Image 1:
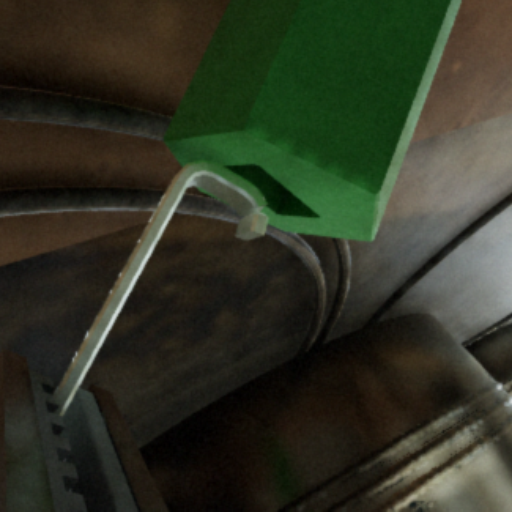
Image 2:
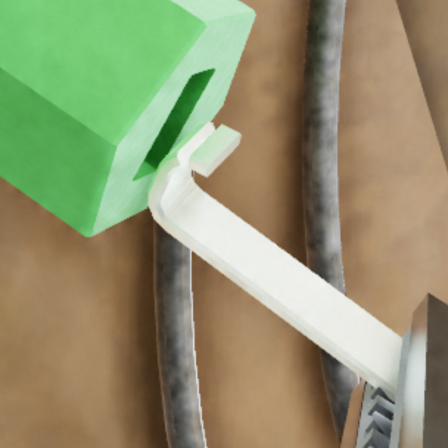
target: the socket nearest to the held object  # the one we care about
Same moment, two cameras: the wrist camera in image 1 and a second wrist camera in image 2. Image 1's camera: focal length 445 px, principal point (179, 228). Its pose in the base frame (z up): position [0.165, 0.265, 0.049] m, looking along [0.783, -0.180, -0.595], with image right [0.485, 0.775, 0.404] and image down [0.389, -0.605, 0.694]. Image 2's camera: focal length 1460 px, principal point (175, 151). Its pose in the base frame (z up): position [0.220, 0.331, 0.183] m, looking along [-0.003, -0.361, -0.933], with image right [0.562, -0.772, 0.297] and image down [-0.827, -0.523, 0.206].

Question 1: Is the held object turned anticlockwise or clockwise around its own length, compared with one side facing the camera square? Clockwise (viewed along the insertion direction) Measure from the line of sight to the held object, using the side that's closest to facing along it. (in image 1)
clockwise
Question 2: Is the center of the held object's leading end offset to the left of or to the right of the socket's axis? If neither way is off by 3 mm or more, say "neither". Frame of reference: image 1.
left
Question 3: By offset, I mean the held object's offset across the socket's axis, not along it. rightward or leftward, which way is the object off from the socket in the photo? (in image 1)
leftward
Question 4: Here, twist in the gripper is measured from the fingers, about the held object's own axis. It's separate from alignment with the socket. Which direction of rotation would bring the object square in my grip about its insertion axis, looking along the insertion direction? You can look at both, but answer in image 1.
Clockwise
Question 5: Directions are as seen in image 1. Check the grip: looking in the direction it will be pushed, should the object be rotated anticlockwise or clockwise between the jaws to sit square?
It should be rotated clockwise between the jaws.
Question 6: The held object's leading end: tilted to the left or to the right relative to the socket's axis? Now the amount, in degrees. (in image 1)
3 degrees right
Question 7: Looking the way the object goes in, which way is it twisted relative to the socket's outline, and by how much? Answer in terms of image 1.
Counterclockwise, 27°
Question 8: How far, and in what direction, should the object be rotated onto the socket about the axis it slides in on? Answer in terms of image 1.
27 degrees clockwise
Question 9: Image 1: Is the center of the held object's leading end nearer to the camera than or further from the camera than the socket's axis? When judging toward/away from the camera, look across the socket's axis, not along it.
nearer
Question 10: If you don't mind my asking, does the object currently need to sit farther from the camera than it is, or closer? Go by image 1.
farther
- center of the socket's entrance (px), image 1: (268, 192)
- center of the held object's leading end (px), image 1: (229, 179)
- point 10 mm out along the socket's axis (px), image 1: (243, 251)
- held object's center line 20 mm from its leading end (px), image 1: (167, 297)
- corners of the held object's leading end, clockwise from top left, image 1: (200, 151), (273, 194), (254, 204), (189, 167)
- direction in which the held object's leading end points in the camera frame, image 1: [0.46, -0.87, 0.19]
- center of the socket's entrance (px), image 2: (174, 124)
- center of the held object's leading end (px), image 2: (170, 159)
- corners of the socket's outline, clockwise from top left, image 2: (191, 74), (217, 66), (159, 169), (131, 182)
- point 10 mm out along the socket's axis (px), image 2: (239, 167)
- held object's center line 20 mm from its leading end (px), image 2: (295, 251)
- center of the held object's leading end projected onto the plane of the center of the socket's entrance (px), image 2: (164, 155)
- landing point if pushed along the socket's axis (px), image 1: (231, 174)
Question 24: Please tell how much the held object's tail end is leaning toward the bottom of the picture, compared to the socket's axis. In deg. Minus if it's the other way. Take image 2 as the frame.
2
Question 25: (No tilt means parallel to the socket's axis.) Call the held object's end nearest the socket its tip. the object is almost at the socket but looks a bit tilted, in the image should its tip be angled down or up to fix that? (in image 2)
its tip should be angled down.
